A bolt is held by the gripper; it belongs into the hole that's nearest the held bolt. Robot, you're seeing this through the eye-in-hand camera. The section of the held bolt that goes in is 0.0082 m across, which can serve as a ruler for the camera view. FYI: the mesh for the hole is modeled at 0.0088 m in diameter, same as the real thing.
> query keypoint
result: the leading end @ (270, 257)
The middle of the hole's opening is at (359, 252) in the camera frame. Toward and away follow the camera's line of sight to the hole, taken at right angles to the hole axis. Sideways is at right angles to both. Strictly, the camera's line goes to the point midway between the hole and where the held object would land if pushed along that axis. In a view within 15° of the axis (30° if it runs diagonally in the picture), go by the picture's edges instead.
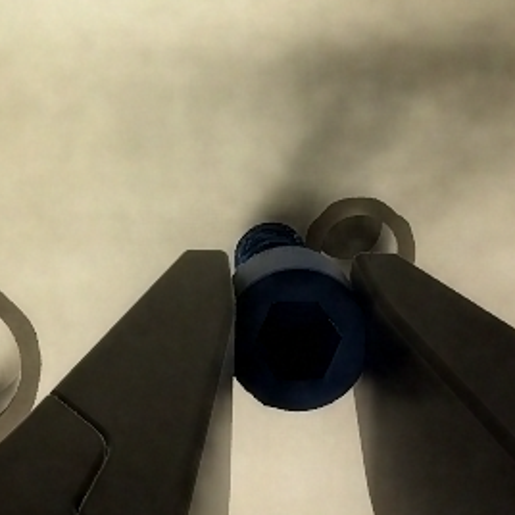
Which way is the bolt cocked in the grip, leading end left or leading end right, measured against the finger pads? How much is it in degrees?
0 deg
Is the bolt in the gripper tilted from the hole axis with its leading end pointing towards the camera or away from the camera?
Away
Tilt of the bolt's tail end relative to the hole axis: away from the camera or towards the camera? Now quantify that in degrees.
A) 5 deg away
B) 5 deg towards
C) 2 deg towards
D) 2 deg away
B
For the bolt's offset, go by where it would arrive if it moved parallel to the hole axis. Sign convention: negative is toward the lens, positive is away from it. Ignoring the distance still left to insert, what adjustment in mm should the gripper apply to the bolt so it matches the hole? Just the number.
4
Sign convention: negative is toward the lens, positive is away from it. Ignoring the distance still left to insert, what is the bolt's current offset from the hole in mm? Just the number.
-4
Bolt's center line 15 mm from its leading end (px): (283, 296)
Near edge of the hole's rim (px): (346, 217)
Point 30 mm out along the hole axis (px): (418, 372)
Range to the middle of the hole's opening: 13.5 cm
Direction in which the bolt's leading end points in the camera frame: [0.01, -0.02, 1.00]
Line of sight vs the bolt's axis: 15 deg
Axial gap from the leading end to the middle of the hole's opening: 2 mm
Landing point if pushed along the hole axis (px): (268, 250)
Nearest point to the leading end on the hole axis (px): (363, 259)
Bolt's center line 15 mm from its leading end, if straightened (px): (284, 311)
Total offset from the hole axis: 10 mm
